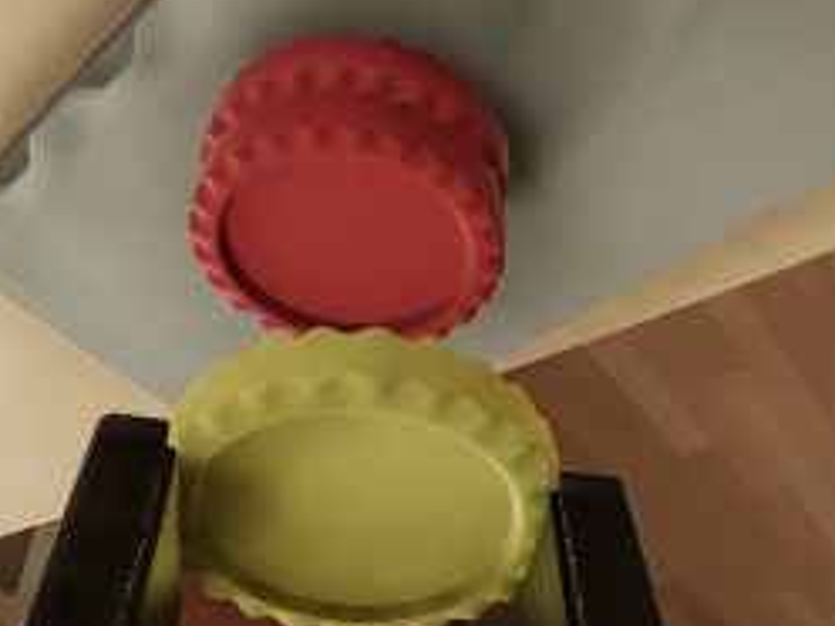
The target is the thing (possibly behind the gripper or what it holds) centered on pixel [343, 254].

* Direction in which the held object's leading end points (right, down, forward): [0.02, -0.60, 0.80]
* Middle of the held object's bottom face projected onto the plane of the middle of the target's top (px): [394, 232]
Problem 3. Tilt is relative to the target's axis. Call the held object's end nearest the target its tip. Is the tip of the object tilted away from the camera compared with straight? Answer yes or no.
yes
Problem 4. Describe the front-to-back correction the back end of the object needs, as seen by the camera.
Leaning away from the camera
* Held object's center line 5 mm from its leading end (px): [356, 519]
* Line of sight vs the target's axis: 47 degrees
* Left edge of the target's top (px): [185, 226]
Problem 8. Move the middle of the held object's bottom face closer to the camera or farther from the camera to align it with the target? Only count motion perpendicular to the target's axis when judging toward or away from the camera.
Farther
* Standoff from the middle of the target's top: 27.5 mm
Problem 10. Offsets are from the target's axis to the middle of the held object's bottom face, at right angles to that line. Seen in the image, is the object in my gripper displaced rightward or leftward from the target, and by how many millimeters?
Rightward, 4.6 mm
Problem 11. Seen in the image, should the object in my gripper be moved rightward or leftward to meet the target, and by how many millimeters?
Leftward, 4.6 mm
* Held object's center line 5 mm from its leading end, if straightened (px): [351, 525]
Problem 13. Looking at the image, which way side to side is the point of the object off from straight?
Left
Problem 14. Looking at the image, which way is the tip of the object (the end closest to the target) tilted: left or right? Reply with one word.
left
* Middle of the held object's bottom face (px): [359, 472]
